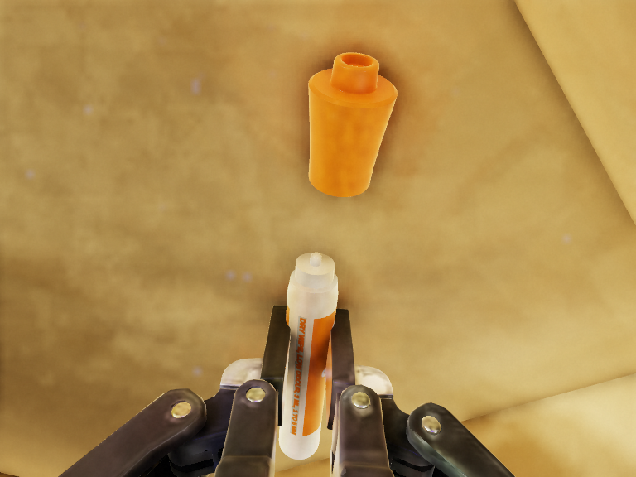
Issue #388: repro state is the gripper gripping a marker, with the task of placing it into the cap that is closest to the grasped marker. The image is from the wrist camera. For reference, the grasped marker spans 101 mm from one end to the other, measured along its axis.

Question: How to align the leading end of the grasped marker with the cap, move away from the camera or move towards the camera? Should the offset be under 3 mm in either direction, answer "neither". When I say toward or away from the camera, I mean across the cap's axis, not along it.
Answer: towards
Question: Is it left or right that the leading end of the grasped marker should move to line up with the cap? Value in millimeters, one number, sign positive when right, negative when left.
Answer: 3.5
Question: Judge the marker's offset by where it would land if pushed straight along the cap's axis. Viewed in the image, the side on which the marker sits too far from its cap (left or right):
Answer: Left
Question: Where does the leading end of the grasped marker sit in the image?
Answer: [316, 253]
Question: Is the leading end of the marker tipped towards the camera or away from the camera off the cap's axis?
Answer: away
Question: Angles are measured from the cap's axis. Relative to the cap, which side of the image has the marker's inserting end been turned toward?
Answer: Left
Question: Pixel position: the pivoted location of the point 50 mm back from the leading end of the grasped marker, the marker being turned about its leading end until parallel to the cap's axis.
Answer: [305, 337]
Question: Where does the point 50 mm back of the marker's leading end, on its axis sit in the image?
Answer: [306, 362]
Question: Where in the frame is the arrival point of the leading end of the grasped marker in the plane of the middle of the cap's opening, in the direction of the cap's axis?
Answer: [327, 166]
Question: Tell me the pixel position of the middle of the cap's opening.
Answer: [339, 177]
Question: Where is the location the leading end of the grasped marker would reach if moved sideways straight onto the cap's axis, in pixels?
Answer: [325, 264]
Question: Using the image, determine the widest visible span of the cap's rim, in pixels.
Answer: 55 px
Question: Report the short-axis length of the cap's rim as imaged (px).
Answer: 32 px
